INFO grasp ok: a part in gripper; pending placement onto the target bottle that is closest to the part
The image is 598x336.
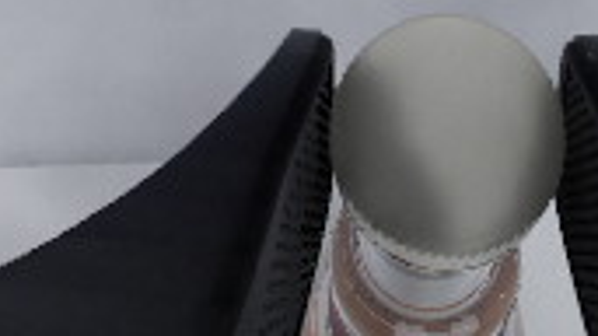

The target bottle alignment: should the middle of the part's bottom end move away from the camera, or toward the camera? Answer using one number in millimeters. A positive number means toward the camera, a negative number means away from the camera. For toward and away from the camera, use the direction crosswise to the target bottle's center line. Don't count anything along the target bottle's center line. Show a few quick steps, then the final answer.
Bottom at [443, 151], target bottle at [432, 200]
Gap along the axis ≈ 27.6 mm
Pushed straight on, it lands at [431, 224]
Its miss has a component of 22.8 px toward the camera
Scale that way ≈ 6.0 px/mm
Offset = 22.8 / 6.0 = 3.8 mm
Answer: -3.8
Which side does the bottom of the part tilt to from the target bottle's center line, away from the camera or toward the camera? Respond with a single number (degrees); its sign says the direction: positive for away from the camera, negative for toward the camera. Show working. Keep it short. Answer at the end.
If it were straight, the part would be seen about 25° from end-on
It's seen about 13° from end-on
Its rear end leans 25 - 13 = 12° toward the camera, so its bottom points away from the camera
Answer: 12
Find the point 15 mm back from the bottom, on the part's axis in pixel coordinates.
[447, 125]
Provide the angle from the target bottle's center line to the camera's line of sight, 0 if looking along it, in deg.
22 degrees
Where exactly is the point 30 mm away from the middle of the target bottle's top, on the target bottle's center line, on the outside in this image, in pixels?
[444, 118]
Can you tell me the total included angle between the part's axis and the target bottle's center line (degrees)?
12 degrees
